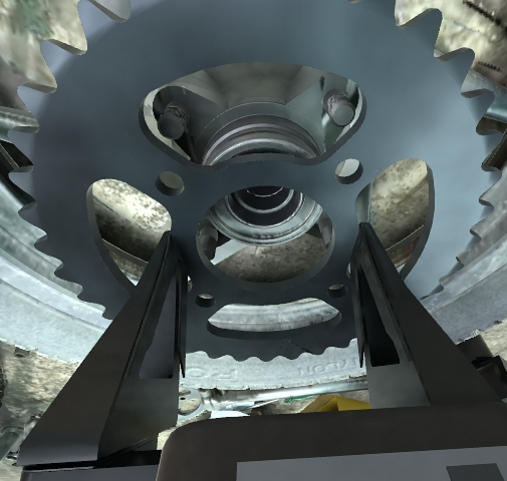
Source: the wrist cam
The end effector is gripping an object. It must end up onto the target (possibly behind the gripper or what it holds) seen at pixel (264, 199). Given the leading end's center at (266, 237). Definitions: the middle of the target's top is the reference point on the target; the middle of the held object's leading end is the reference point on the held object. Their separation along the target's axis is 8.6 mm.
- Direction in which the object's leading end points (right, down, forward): [-0.05, -0.64, 0.77]
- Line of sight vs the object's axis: 39 deg
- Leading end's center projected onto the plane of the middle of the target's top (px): (265, 225)
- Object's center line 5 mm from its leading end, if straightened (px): (266, 244)

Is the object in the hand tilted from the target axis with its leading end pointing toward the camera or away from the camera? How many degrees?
1 deg away

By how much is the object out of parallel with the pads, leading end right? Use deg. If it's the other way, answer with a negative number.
0

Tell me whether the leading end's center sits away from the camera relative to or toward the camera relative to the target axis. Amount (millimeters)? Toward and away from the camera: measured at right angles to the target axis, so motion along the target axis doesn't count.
14.4 mm away

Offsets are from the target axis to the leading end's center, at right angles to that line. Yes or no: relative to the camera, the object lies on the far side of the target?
Yes

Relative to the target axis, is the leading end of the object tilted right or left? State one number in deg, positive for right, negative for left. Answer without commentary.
1
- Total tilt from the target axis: 1 deg
